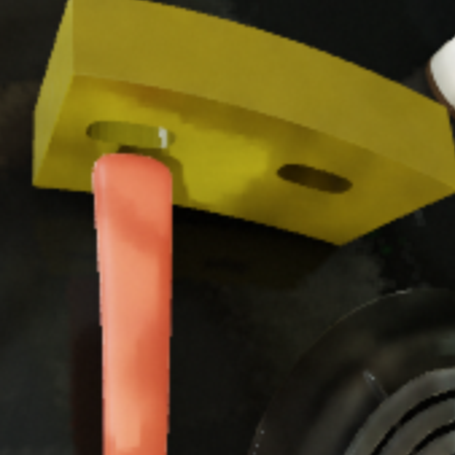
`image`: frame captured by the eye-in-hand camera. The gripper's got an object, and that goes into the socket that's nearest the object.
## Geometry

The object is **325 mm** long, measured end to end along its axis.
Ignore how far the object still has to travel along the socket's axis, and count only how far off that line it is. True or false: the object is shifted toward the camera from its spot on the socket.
True
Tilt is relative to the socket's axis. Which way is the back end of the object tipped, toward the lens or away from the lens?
Away from the lens
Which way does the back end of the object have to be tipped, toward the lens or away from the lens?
Toward the lens
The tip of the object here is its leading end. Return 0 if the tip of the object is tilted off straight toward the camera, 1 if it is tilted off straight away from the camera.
0
